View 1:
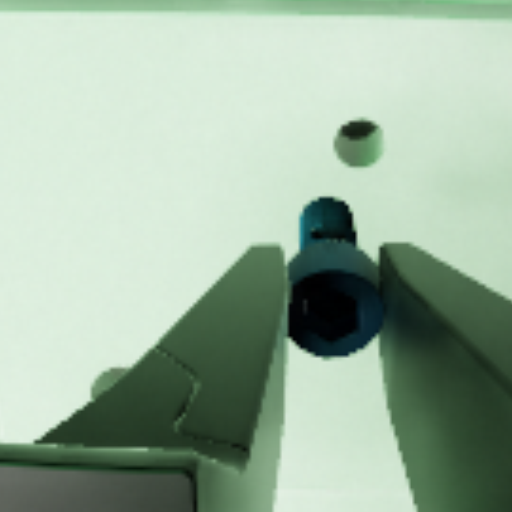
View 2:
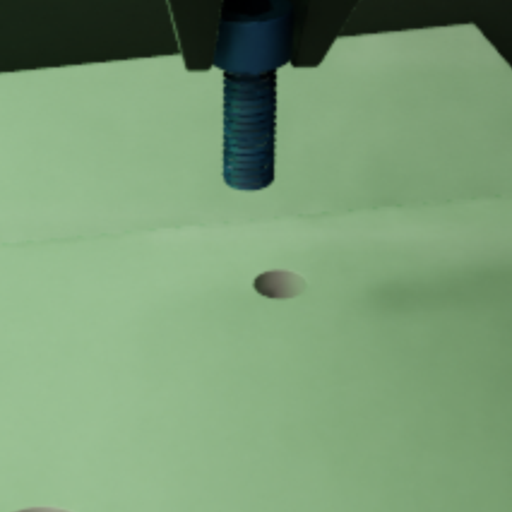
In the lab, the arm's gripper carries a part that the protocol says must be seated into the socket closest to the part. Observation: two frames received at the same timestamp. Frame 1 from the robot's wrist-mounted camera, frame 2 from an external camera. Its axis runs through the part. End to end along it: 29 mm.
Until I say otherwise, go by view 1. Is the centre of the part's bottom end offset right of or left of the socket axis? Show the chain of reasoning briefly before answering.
Leading end at (326, 219), socket at (360, 143)
Gap along the axis ≈ 23.5 mm
Pushed straight in, it lands at (324, 160)
Its miss has a component of 37.3 px left
Scale that way ≈ 5.71 px/mm
Offset = 37.3 / 5.71 = 6.5 mm
Answer: Left

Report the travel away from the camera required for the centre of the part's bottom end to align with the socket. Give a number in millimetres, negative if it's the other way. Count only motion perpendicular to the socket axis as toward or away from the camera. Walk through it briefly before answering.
View 1: leading end at (326, 219), socket at (360, 143)
View 2: leading end at (248, 178), socket at (280, 283)
Let g be the gap along the axis, d the offset away from view 1's camera, and s the offset to the right in view 1
s ≈ -6.5 mm
In view 1 it looks 10.5 mm out along the axis: 0.36 g + 0.93 d + 0.06 s = 10.5
In view 2 it looks 16.9 mm out along the axis: 0.83 g - 0.53 d + 0.18 s = 16.9
Solving: g = 23.5 mm, d = 2.6 mm
Answer: -2.6
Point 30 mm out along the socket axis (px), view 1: (371, 219)
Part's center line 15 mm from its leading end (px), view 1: (328, 266)
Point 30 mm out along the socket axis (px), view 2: (283, 129)
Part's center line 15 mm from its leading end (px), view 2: (248, 93)
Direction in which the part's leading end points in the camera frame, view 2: [0.10, 0.82, 0.56]
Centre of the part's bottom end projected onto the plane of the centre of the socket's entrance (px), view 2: (248, 297)

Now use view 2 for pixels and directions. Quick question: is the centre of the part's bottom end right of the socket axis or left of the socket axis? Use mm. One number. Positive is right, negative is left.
-5.5

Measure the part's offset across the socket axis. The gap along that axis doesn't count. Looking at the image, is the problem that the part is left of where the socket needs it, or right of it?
It's left of it.
